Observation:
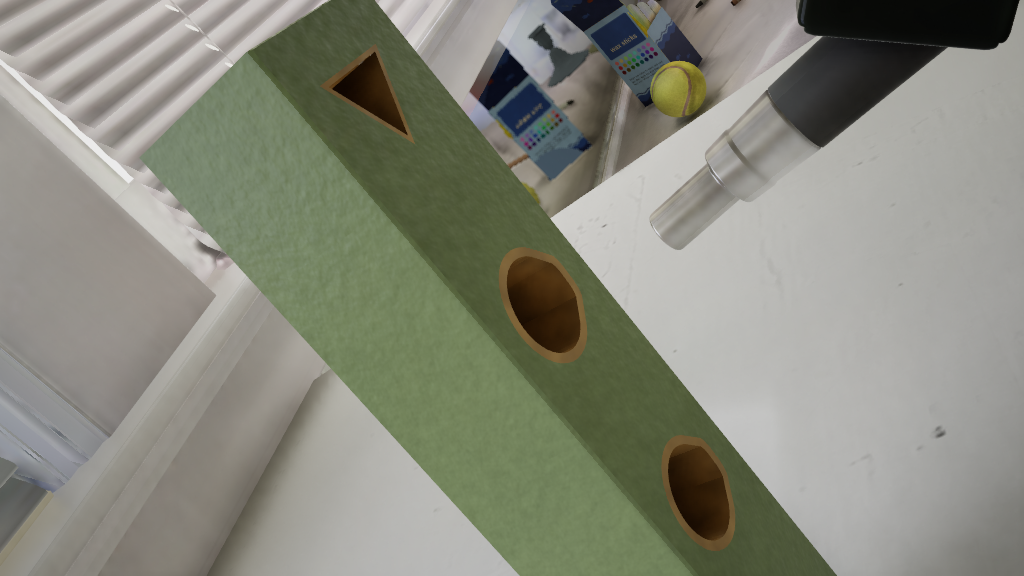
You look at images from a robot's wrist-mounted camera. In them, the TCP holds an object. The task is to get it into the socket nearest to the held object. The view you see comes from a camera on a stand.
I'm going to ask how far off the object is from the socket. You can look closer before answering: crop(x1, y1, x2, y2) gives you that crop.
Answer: crop(380, 0, 950, 570)
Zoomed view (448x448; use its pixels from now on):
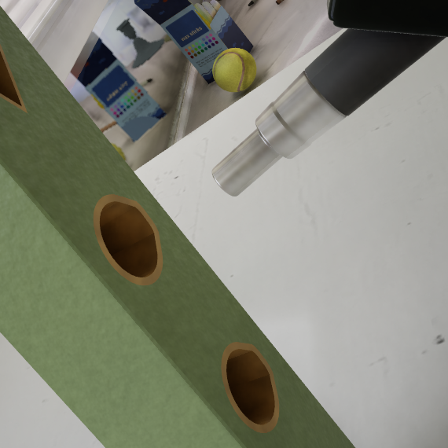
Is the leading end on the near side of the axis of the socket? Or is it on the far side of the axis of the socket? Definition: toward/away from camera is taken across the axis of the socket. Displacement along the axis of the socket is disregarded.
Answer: Near side
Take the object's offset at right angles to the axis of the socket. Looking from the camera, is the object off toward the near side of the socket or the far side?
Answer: Near side
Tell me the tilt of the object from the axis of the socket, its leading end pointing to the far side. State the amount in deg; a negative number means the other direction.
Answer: -8
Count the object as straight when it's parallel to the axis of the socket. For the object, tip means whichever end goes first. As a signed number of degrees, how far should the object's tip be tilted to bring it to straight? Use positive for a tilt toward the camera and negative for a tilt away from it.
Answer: -8°
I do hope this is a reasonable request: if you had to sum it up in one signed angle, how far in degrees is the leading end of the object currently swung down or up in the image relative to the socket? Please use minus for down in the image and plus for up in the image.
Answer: -12°
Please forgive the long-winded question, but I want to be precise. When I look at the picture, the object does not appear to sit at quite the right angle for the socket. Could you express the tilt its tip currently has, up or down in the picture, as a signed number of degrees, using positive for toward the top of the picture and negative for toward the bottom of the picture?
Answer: -12°
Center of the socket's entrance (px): (130, 237)
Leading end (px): (223, 183)
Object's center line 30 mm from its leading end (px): (366, 56)
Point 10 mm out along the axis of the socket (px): (170, 215)
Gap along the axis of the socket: 23.5 mm
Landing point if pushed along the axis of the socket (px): (123, 238)
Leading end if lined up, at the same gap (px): (230, 183)
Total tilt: 14 deg
